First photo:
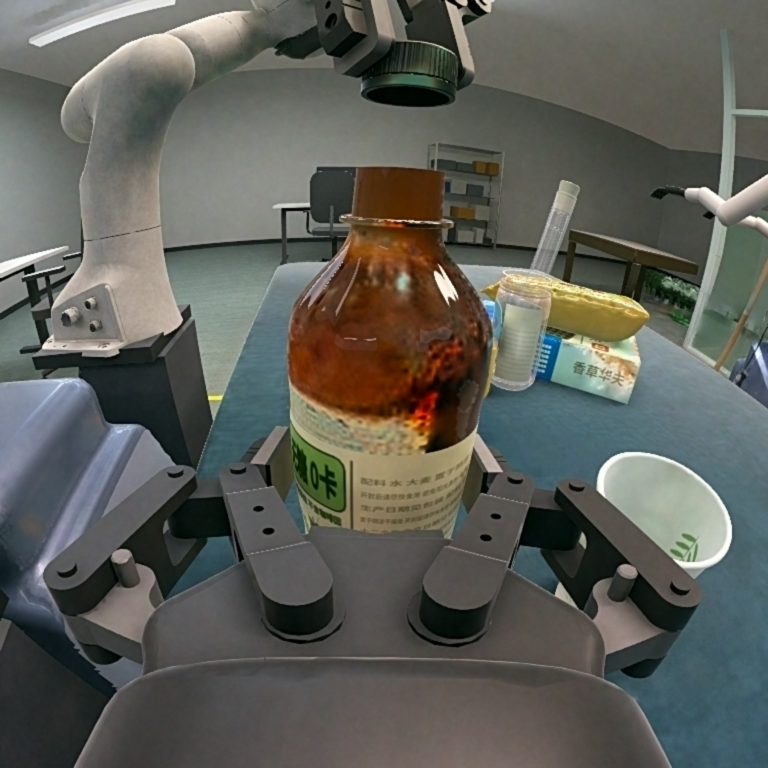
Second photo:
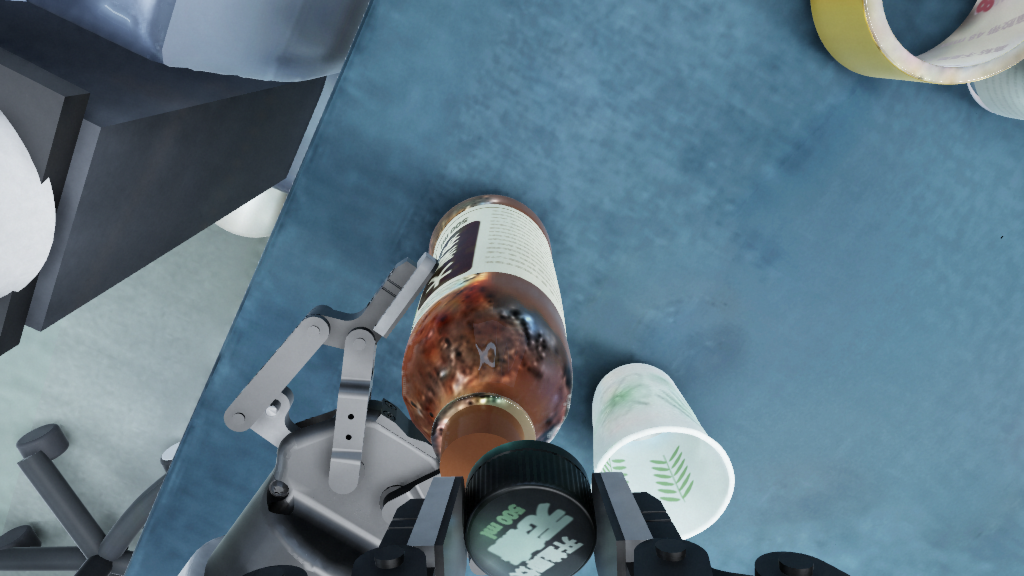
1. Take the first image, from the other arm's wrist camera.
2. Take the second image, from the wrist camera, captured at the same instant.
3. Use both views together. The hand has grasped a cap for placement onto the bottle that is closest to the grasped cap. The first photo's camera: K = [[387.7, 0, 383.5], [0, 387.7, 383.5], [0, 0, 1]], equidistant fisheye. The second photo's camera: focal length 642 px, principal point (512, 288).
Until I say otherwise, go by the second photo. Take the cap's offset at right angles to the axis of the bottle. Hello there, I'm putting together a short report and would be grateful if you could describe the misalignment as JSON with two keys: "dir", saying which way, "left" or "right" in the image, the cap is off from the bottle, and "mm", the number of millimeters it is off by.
{"dir": "right", "mm": 12.6}
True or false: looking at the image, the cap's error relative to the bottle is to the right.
True
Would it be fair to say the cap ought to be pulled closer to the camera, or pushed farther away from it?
pushed
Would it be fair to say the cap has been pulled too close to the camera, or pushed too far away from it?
pulled
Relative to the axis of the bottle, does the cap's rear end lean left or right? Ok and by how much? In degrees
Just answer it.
Right, 0.8 degrees
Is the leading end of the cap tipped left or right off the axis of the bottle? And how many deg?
Left, 0.8 degrees
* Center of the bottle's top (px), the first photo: (400, 169)
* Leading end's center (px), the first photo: (408, 97)
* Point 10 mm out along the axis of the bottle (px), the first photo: (402, 136)
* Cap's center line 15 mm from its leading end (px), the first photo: (410, 57)
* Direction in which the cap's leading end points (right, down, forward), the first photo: [-0.05, 0.88, 0.47]
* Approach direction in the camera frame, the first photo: [-0.04, 0.88, 0.48]
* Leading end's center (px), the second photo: (527, 491)
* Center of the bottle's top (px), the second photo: (481, 468)
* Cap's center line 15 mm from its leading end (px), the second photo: (528, 535)
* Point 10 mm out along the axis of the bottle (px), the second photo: (479, 491)
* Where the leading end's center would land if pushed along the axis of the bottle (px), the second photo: (527, 428)
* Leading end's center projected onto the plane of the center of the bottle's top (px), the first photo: (404, 172)
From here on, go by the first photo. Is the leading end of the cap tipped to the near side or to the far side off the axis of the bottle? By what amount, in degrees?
Near side, 1.0 degrees
